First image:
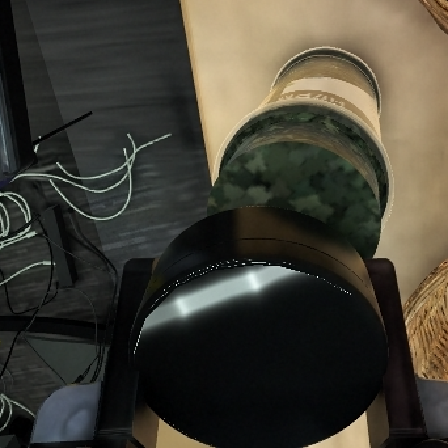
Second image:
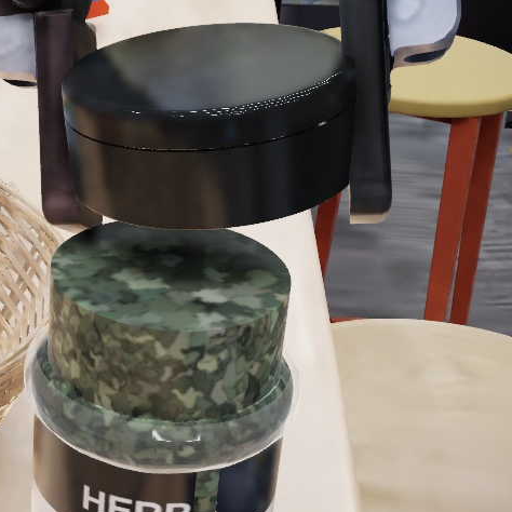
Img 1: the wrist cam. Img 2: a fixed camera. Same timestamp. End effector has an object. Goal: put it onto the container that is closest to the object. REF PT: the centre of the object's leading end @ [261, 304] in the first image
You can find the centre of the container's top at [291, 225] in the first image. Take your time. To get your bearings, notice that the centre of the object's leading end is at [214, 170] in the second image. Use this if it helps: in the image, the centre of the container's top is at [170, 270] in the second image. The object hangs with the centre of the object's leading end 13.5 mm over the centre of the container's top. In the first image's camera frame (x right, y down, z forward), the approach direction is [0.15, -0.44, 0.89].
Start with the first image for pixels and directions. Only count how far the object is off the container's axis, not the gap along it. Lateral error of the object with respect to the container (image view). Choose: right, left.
Left
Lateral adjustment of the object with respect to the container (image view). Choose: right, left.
Right
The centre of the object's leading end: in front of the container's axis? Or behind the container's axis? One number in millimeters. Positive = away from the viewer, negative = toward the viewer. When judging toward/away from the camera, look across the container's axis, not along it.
14.3
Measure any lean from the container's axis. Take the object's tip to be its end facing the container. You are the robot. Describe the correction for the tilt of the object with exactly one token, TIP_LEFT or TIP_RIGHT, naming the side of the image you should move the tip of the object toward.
TIP_RIGHT
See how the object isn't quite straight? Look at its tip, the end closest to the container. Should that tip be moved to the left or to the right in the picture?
Right
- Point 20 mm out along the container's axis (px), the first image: [279, 272]
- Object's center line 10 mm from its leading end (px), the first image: [260, 334]
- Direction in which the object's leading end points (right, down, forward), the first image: [-0.01, -0.45, 0.90]
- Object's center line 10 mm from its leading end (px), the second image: [210, 116]
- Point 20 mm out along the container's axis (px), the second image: [179, 162]
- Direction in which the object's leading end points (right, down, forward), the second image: [0.11, 0.89, 0.44]
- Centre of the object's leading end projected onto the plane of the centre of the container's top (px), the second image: [207, 239]
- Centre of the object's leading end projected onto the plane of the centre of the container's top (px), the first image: [271, 271]
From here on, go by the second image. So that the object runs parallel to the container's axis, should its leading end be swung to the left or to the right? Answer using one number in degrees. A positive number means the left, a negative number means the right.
9
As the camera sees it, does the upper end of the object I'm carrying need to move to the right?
Yes
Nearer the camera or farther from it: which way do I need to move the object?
Nearer the camera.
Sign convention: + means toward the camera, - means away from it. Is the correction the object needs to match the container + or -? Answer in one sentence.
The correction is +.
